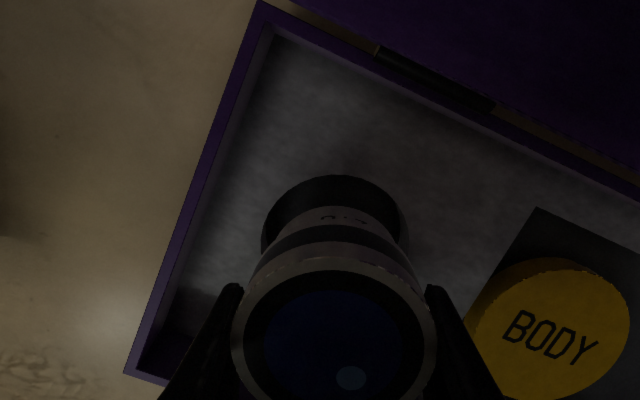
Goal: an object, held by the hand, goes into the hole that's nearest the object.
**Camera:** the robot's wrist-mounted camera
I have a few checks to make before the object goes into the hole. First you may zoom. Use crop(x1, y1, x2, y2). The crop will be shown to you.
crop(160, 70, 470, 380)
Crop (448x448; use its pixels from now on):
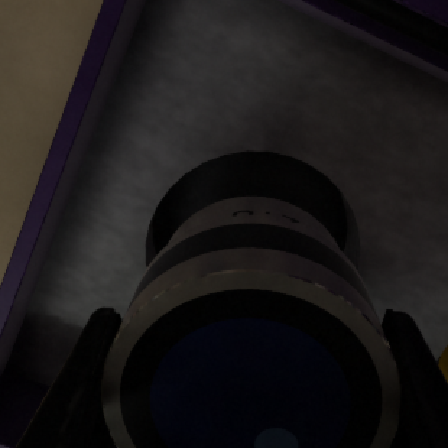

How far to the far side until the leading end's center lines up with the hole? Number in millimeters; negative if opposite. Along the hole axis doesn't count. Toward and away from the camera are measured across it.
-5.6

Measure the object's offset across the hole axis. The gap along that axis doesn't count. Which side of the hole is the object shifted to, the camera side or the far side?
The far side, 5.6 mm.

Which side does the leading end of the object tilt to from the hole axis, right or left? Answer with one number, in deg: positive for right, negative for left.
+4
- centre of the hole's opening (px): [253, 255]
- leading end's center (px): [252, 284]
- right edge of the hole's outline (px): [360, 242]
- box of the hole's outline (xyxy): [146, 151, 359, 348]
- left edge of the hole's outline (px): [146, 269]
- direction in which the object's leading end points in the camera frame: [0.05, -0.30, 0.95]

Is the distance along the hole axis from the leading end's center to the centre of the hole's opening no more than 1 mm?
no
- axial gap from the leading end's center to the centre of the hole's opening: 5.1 mm
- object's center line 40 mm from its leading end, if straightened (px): [263, 382]
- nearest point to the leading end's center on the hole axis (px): [254, 264]
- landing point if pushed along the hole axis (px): [251, 275]
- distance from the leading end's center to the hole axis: 5.8 mm
